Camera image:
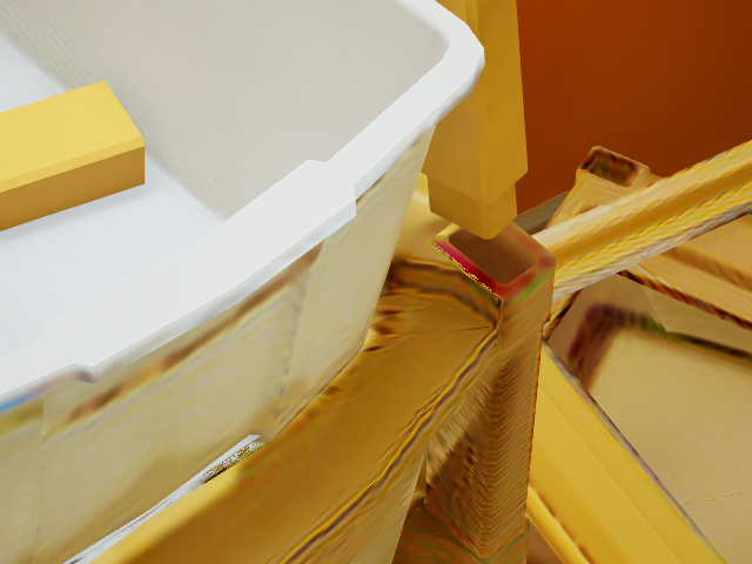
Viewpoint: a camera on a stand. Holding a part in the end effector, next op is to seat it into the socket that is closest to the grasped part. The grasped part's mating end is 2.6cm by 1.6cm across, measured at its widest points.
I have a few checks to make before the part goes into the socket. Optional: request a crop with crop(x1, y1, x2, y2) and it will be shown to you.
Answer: crop(360, 30, 650, 320)
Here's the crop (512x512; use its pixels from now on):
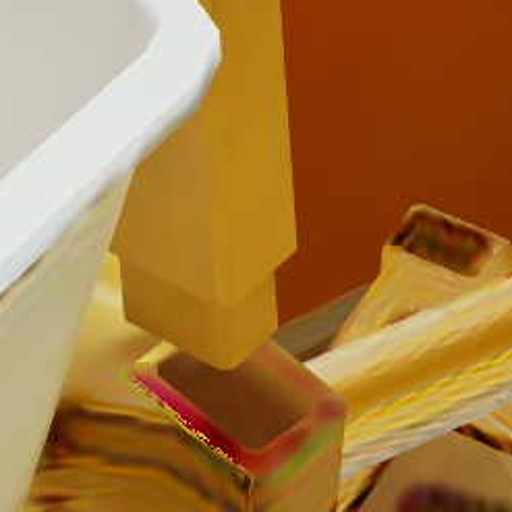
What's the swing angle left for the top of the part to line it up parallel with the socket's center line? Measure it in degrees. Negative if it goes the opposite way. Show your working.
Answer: Leading end at (200, 320)
30 mm back along its center line: (189, 197)
If it were straight, that would be at (206, 207)
The difference has a component of 18.2 px left
At about 5.64 px/mm, that's 18.2 / 5.64 = 3.2 mm
Its top leans asin(3.2 / 30) = 6° that way, so its leading end points right
Answer: -6
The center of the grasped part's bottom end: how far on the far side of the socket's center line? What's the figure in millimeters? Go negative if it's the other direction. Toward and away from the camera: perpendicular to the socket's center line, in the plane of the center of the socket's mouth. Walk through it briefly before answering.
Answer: Leading end at (200, 320), socket at (235, 388)
Gap along the axis ≈ 4.9 mm
Pushed straight in, it lands at (199, 337)
Its miss has a component of 47.9 px away from the camera
Scale that way ≈ 4.17 px/mm
Offset = 47.9 / 4.17 = 11.5 mm
Answer: 11.5
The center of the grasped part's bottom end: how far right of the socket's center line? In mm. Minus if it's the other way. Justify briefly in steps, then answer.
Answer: Leading end at (200, 320), socket at (235, 388)
Gap along the axis ≈ 4.9 mm
Pushed straight in, it lands at (199, 337)
Its miss has a component of 38.9 px left
Scale that way ≈ 5.49 px/mm
Offset = 38.9 / 5.49 = 7.1 mm
Answer: -7.1
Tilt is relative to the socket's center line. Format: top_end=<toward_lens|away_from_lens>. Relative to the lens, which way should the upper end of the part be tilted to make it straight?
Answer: top_end=toward_lens
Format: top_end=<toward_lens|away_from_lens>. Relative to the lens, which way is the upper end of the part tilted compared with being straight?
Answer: top_end=away_from_lens
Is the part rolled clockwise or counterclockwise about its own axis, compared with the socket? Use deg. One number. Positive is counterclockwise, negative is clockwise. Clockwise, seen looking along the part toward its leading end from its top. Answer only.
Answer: 8
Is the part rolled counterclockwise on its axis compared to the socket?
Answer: yes
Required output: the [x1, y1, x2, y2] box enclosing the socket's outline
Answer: [149, 321, 321, 455]
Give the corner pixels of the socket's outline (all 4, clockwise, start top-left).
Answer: (149, 369), (217, 321), (321, 406), (253, 455)
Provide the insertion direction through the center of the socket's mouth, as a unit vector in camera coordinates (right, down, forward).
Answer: [-0.01, 0.64, 0.77]
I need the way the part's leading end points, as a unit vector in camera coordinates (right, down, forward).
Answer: [0.09, 0.71, 0.70]
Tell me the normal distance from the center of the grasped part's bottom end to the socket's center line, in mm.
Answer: 13.5
